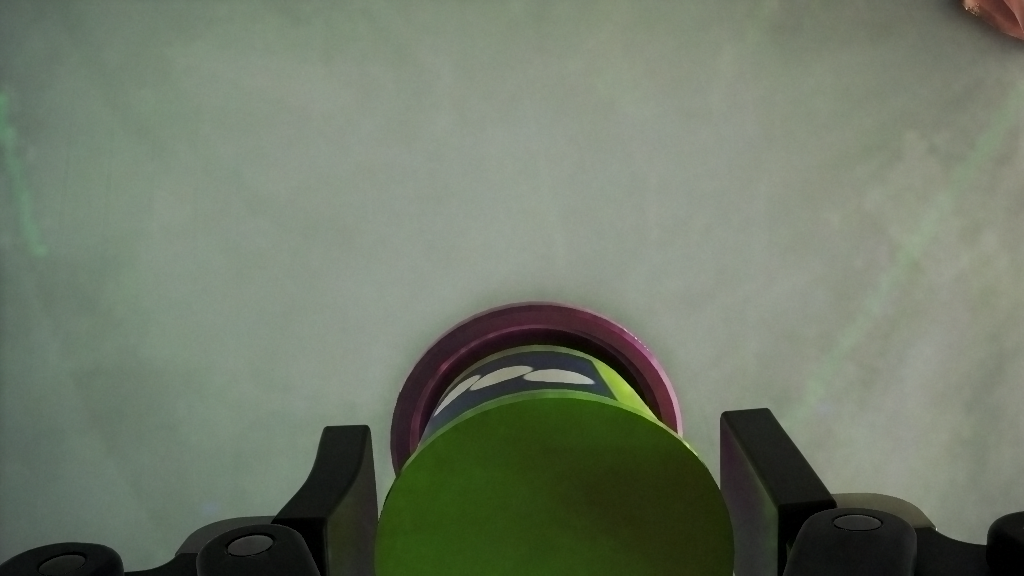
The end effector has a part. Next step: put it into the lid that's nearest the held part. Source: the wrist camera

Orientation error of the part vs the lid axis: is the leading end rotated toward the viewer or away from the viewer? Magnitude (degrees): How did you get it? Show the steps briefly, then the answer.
If it were straight, the part would be seen about 17° from end-on
It's seen about 20° from end-on
Its back end leans 20 - 17 = 3° away from the viewer, so its leading end points toward the viewer
=> toward, 3 degrees

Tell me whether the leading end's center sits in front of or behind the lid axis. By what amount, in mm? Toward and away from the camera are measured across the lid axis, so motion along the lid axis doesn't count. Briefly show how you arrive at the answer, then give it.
Leading end at (538, 442), lid at (536, 442)
Gap along the axis ≈ 2.8 mm
Pushed straight in, it lands at (537, 438)
Its miss has a component of 4.1 px toward the viewer
Scale that way ≈ 5.56 px/mm
Offset = 4.1 / 5.56 = 0.7 mm
=> in front, 0.7 mm

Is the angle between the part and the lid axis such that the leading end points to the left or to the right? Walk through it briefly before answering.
Leading end at (538, 442)
30 mm back along its center line: (539, 513)
If it were straight, that would be at (544, 501)
The difference has a component of 6.0 px to the left
At about 6.86 px/mm, that's 6.0 / 6.86 = 0.9 mm
Its back end leans asin(0.9 / 30) = 2° that way, so its leading end points to the right
=> right
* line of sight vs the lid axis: 17 degrees
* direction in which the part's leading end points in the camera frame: [0.01, -0.21, 0.98]
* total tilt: 4 degrees
